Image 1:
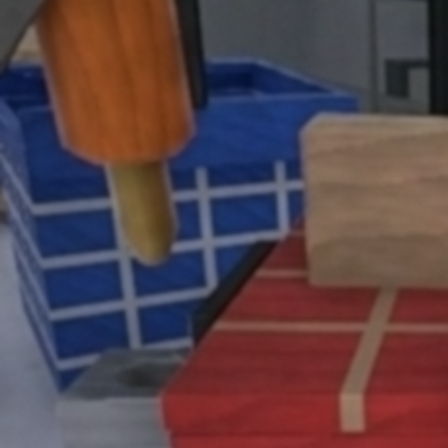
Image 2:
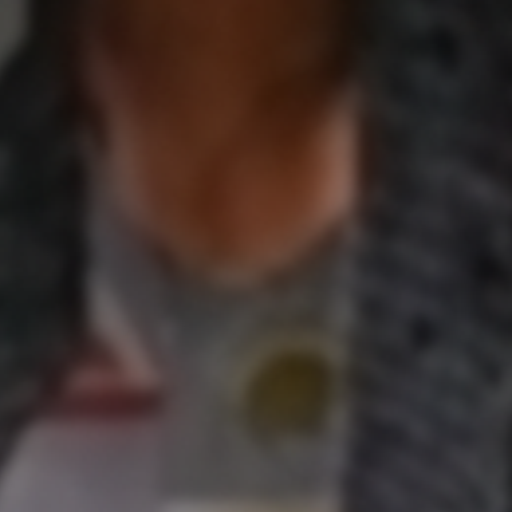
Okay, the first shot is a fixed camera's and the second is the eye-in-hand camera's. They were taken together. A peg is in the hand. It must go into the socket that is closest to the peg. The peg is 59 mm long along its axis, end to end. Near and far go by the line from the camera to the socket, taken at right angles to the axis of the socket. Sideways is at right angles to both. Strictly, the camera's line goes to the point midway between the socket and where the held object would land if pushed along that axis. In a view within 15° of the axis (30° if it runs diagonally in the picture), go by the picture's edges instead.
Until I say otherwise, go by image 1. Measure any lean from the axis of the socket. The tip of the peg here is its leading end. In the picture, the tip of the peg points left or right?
right
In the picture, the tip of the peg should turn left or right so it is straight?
left
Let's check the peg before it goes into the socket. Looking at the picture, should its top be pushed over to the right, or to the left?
Right
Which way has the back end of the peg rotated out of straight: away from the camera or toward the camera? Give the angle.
Toward the camera, 8°
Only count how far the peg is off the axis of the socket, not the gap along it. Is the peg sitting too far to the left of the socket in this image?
No
